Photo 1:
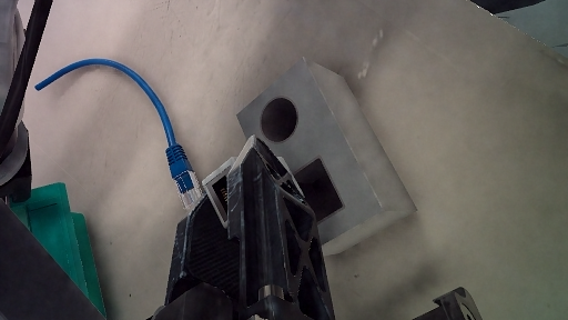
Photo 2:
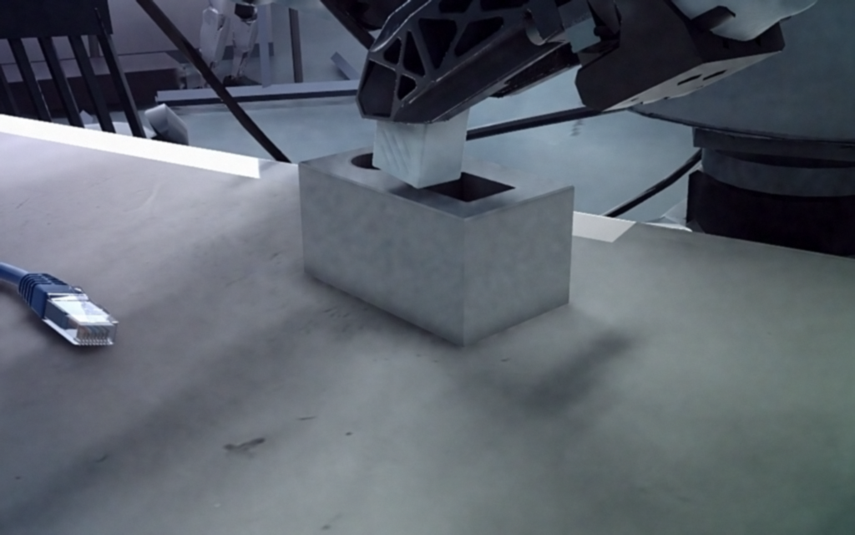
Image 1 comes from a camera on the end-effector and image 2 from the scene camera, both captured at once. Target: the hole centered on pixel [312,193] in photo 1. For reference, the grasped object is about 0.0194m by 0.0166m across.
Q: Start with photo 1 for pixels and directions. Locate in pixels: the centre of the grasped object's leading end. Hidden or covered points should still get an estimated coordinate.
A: (279, 187)
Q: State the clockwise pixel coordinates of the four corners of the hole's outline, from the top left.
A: (284, 181), (319, 157), (343, 206), (305, 229)
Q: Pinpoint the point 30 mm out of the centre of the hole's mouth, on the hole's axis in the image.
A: (266, 191)
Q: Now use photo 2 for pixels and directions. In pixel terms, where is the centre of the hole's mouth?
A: (464, 186)
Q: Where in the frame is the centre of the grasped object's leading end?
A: (415, 172)
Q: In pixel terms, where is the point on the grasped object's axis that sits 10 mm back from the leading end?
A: (420, 138)
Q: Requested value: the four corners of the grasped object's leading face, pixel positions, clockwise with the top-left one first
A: (370, 165), (414, 156), (461, 179), (417, 189)
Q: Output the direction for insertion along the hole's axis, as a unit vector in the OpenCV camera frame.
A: [0.01, 0.93, 0.37]
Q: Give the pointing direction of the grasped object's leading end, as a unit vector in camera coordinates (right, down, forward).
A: [-0.12, 0.89, 0.44]
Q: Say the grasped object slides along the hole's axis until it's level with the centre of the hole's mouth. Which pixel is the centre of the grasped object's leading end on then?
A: (416, 187)
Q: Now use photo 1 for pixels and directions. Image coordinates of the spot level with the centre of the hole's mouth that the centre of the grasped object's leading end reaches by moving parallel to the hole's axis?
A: (285, 187)
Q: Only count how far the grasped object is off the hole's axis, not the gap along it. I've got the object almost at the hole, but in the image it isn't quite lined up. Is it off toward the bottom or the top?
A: top
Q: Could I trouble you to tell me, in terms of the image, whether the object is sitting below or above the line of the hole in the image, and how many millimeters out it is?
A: Above, 2 mm
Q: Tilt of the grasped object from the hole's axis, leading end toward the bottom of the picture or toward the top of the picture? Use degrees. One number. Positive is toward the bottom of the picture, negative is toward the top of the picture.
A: -5.4
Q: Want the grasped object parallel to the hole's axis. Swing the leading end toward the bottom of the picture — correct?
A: Yes
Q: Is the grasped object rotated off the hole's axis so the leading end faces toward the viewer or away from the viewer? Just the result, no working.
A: Away
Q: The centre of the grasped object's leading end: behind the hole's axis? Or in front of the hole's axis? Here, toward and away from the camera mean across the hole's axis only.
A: Behind
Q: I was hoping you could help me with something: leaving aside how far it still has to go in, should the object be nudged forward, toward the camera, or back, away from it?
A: forward
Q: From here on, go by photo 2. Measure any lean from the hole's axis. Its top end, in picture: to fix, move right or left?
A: left
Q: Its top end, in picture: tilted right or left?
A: right
